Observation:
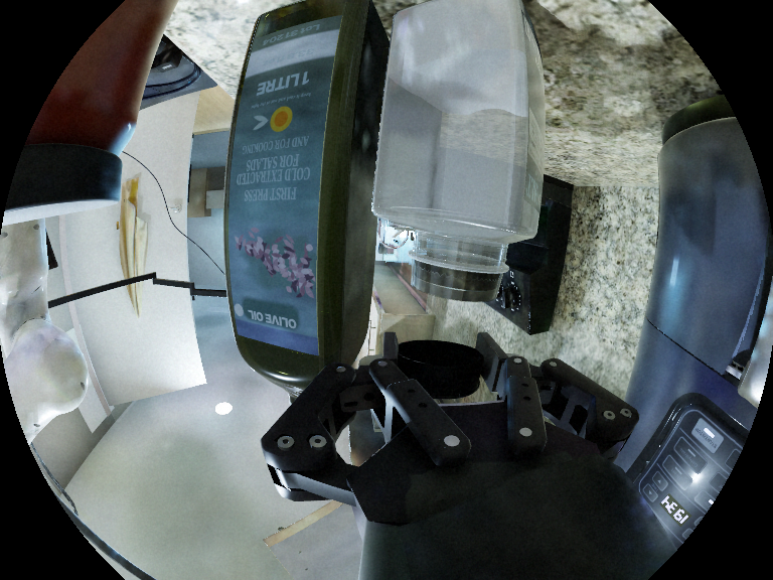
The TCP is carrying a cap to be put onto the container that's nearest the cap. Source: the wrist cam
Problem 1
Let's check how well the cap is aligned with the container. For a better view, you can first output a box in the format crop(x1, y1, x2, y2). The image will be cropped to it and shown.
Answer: crop(360, 240, 560, 440)
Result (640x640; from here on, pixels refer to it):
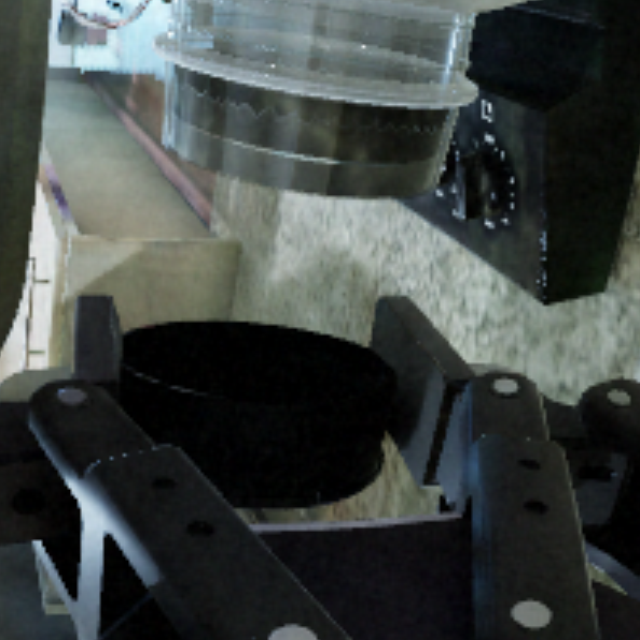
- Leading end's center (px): [252, 356]
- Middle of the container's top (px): [300, 157]
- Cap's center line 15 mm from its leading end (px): [244, 430]
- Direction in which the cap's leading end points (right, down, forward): [0.07, -1.00, -0.07]
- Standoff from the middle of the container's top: 39.0 mm
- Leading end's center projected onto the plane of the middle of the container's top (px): [285, 155]
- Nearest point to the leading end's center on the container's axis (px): [267, 357]
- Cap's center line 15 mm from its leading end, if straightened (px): [240, 423]
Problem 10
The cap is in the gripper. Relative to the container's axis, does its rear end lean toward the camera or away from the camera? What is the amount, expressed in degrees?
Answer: Toward, 11°
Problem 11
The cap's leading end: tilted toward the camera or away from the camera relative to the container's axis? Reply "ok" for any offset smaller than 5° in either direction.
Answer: Away
